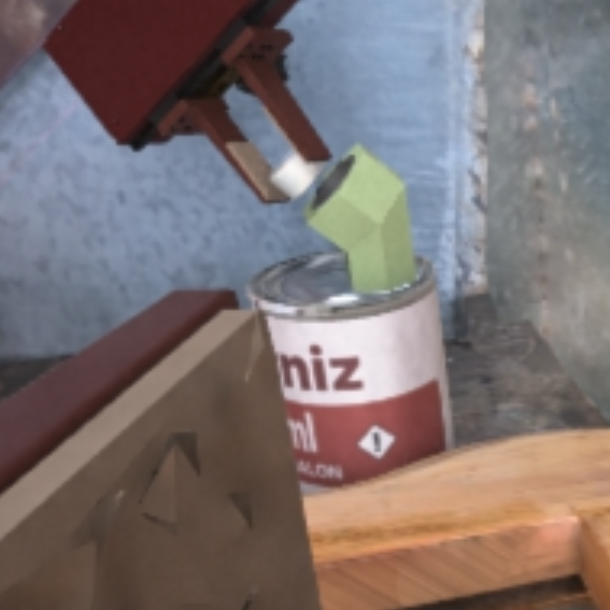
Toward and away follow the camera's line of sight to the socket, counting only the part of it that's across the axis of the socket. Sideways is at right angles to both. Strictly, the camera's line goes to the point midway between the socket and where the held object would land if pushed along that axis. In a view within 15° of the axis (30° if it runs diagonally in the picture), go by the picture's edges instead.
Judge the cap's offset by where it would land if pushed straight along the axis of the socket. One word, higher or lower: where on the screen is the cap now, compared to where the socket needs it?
lower
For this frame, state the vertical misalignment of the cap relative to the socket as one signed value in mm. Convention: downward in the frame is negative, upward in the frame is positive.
-7.0 mm
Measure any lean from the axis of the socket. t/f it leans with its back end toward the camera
false
